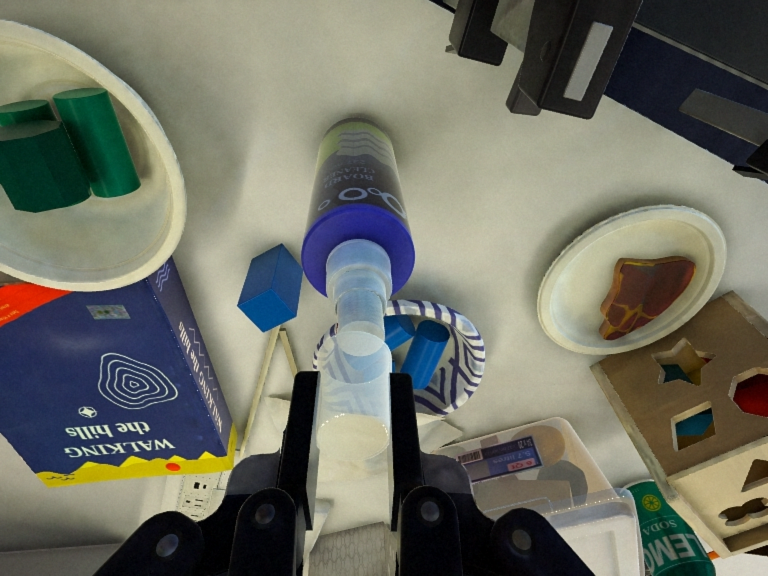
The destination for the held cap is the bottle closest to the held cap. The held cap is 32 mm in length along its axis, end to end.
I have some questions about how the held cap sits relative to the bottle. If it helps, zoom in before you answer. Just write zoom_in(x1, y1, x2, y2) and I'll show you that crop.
zoom_in(260, 270, 480, 490)
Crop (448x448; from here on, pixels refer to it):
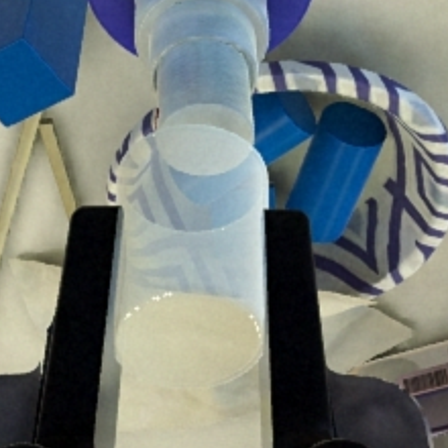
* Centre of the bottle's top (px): (205, 141)
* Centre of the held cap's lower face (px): (192, 181)
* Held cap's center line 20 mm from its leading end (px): (190, 277)
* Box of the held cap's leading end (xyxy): [117, 123, 267, 234]
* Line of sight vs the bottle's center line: 43°
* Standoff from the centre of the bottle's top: 11.1 mm
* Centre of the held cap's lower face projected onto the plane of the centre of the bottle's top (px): (192, 135)
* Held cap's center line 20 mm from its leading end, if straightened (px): (193, 279)
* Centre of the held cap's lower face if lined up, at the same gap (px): (206, 187)
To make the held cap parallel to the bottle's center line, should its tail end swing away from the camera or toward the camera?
Away
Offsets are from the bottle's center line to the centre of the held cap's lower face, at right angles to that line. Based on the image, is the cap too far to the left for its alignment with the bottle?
Yes
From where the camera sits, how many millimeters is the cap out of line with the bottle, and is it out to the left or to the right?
2.2 mm, to the left
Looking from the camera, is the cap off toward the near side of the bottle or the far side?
Near side
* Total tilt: 2°
